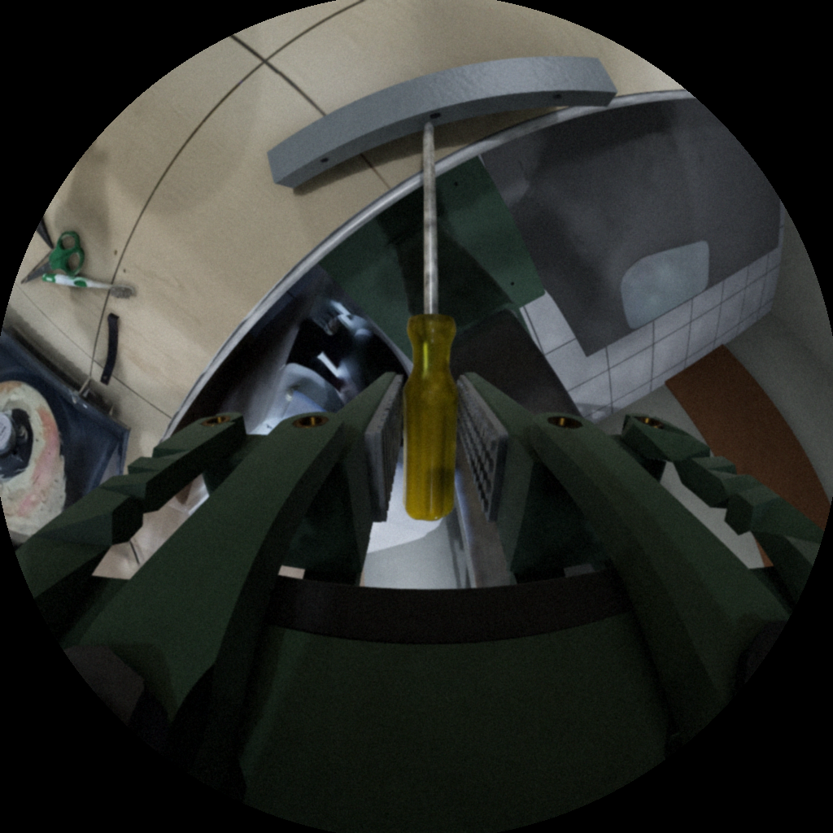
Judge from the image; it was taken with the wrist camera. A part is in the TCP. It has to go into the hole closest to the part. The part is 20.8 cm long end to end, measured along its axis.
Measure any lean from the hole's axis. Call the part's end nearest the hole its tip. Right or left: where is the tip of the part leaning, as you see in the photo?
right
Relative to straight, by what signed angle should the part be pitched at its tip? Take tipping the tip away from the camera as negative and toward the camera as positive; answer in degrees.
+22°
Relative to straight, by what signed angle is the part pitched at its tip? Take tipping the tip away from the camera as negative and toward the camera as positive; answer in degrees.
-22°
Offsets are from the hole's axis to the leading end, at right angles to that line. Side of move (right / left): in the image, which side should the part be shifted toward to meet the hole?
Right
